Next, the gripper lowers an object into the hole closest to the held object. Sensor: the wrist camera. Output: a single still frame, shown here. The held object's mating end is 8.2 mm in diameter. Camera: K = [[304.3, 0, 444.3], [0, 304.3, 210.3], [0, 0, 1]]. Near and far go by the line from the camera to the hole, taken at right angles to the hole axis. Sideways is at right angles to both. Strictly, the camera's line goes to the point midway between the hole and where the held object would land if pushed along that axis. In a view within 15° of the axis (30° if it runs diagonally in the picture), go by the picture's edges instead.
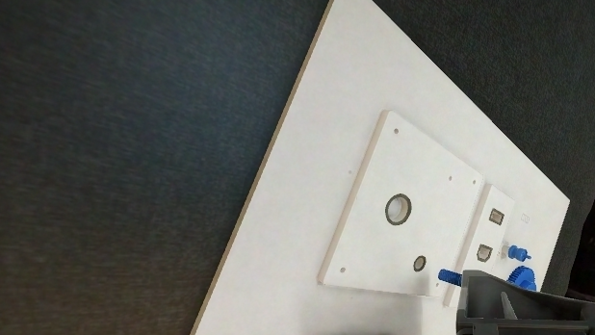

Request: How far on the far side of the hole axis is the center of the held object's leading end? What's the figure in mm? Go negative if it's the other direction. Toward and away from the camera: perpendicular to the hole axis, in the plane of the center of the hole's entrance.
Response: 0.1

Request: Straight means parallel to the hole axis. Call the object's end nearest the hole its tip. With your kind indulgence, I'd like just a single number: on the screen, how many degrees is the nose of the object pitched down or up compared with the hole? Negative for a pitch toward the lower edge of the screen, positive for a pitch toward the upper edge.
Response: -7.0°

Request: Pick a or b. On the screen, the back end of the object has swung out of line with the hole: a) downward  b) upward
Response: b

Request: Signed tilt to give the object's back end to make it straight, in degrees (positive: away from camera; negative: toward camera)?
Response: -8.5°

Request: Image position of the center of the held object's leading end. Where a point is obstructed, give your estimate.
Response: [441, 274]

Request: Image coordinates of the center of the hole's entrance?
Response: [419, 263]

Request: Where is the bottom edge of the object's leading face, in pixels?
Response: [439, 279]

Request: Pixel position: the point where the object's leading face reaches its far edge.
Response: [443, 275]

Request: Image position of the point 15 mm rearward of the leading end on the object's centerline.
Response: [459, 280]

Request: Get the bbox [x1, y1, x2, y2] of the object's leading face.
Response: [438, 268, 444, 279]

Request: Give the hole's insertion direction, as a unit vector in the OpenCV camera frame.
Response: [-0.72, -0.21, 0.66]

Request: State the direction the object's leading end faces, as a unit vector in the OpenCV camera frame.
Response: [-0.84, -0.16, 0.52]

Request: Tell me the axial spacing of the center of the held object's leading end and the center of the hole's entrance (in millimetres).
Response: 22.7 mm

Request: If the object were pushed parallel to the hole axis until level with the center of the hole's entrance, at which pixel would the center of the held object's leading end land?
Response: [419, 263]

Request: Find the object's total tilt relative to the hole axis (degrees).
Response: 11.0°
